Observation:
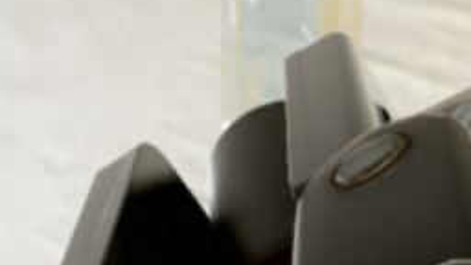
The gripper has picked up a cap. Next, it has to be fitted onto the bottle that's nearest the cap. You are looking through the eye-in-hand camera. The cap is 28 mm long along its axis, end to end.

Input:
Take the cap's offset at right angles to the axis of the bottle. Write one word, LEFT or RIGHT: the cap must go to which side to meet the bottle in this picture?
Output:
RIGHT

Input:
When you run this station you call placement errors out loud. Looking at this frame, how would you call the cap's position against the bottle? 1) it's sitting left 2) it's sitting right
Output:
1

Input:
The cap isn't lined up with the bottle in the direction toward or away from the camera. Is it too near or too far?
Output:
Too near
